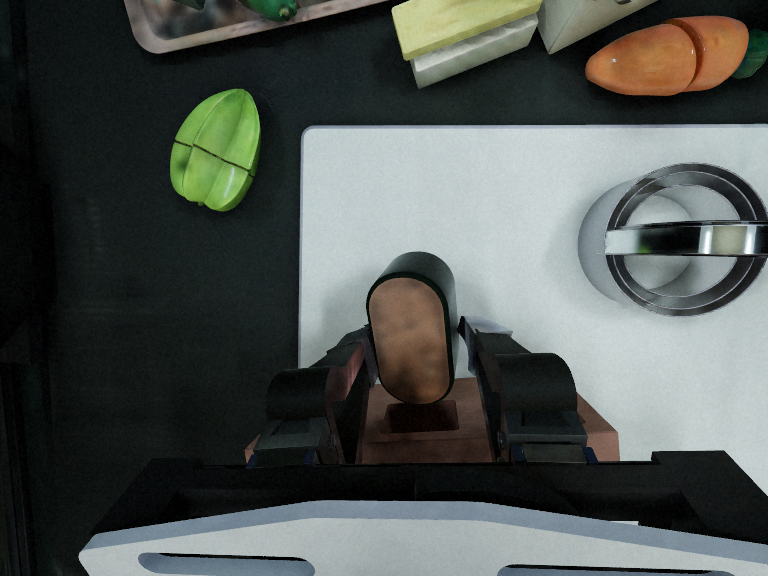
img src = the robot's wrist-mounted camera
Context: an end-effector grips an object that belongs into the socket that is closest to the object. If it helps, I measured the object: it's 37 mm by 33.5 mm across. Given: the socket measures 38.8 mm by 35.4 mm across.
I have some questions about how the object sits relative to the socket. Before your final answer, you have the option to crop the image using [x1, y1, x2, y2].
[320, 220, 560, 460]
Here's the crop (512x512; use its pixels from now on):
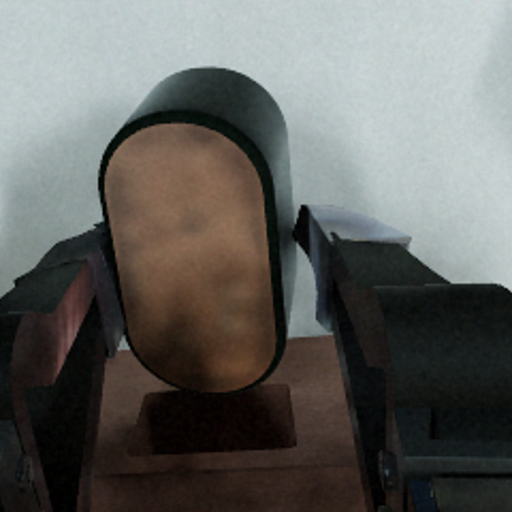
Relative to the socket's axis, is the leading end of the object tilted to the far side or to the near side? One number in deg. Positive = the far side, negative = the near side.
16
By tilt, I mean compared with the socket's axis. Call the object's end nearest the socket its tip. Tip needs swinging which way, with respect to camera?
Toward the camera.
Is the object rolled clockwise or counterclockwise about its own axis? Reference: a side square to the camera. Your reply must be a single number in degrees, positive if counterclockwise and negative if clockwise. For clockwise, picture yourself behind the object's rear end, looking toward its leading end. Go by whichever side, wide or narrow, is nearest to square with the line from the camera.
-14
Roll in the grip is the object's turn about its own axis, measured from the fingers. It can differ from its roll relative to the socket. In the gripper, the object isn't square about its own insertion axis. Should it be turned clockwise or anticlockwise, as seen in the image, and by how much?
anticlockwise, 10°
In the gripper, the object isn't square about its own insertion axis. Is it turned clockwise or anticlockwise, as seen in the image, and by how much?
clockwise, 10°
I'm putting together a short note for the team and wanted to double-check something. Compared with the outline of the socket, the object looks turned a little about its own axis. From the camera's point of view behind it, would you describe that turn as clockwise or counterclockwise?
Clockwise
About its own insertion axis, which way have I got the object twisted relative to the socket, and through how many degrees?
Clockwise, through 10 degrees.
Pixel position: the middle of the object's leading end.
[221, 353]
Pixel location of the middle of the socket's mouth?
[213, 417]
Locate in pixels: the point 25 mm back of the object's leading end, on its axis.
[210, 264]
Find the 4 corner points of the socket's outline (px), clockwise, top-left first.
[145, 392], [288, 383], [297, 448], [125, 456]
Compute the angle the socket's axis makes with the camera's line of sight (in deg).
65
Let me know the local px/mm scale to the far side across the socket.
1.8
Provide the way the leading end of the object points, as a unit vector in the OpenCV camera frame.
[0.14, 0.93, 0.35]
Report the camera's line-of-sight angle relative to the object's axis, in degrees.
54
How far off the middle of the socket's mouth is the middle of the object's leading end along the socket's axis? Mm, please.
16 mm
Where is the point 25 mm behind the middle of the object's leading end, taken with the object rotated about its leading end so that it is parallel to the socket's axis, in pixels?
[209, 254]
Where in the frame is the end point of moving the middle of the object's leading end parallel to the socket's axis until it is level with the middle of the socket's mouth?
[228, 416]
